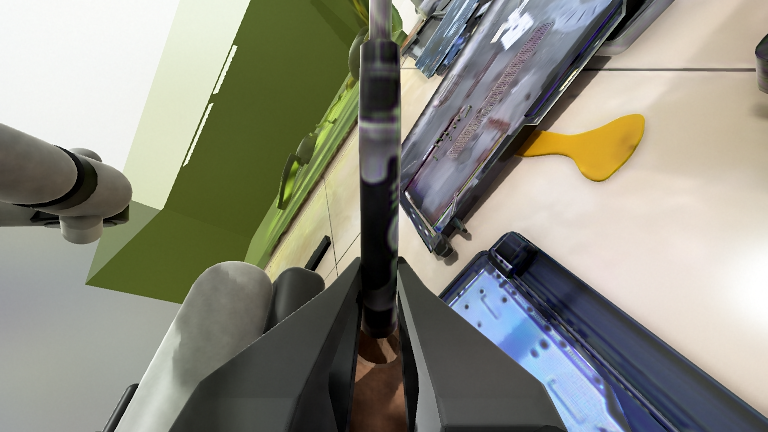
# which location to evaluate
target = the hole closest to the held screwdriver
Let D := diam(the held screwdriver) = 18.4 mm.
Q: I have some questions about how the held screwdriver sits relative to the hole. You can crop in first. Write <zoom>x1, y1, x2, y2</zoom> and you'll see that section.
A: <zoom>280, 190, 480, 390</zoom>
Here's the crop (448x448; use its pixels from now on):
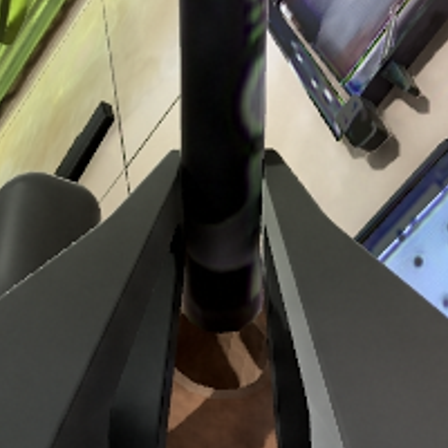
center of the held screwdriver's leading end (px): (222, 302)
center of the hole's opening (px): (217, 344)
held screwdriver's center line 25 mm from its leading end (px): (222, 215)
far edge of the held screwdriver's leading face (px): (227, 271)
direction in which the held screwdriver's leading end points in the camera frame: [-0.01, 0.91, 0.42]
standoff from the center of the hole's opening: 8.2 mm
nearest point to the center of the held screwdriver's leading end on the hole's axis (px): (223, 314)
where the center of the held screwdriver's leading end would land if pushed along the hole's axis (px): (216, 331)
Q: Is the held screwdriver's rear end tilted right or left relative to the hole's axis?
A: left
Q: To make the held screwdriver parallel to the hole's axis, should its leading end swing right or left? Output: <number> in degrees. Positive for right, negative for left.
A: -8
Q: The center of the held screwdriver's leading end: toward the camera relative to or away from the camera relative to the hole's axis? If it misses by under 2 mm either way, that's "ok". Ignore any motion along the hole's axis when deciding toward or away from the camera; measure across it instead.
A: away
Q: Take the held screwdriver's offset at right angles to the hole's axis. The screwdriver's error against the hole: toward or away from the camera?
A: Away
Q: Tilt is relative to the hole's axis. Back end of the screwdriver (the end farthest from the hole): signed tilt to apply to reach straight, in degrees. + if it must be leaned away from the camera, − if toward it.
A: 9°
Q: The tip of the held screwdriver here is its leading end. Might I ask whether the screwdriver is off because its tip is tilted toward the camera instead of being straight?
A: No
